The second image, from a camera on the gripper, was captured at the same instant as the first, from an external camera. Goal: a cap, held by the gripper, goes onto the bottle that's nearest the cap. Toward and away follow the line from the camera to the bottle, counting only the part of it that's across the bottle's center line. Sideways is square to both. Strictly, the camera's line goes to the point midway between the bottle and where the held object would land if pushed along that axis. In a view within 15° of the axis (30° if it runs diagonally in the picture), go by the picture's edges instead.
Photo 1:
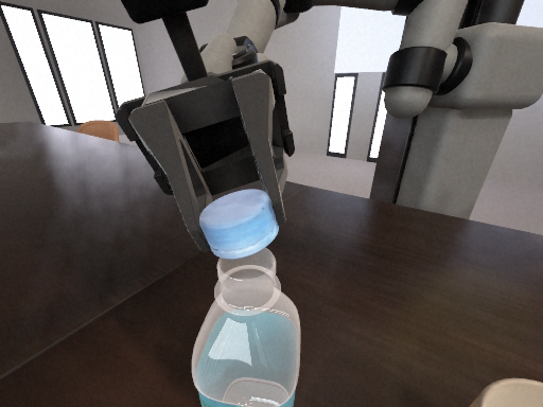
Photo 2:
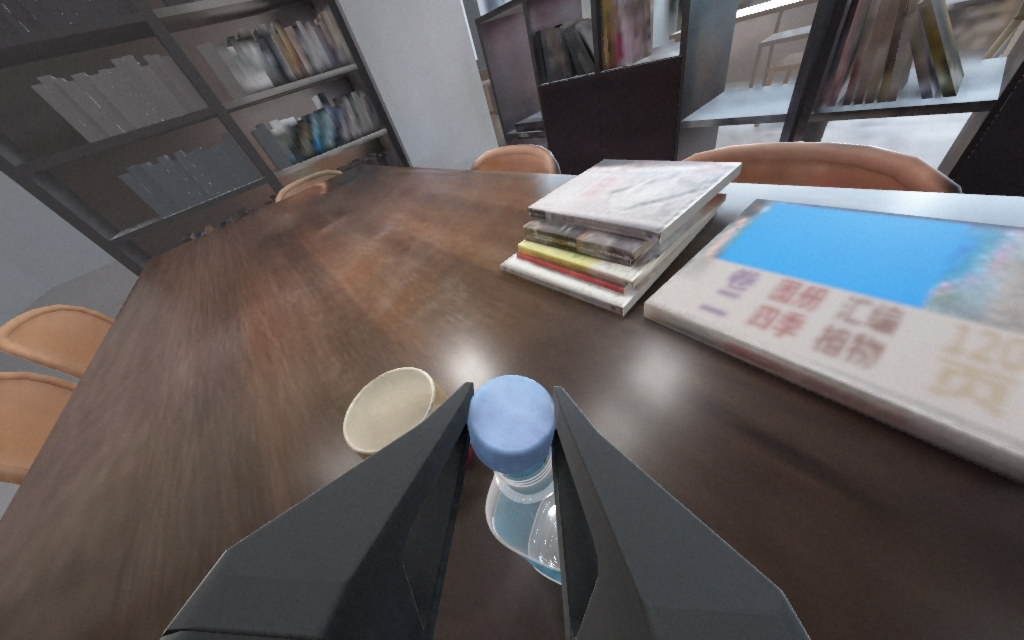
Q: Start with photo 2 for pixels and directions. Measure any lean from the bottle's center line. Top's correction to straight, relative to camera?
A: 9.4° away from the camera.

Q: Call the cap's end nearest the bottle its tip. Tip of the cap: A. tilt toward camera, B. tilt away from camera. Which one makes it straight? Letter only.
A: A

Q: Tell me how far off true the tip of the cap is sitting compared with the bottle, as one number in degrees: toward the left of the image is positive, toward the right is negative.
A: 12.6°

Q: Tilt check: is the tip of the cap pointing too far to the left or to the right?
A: left
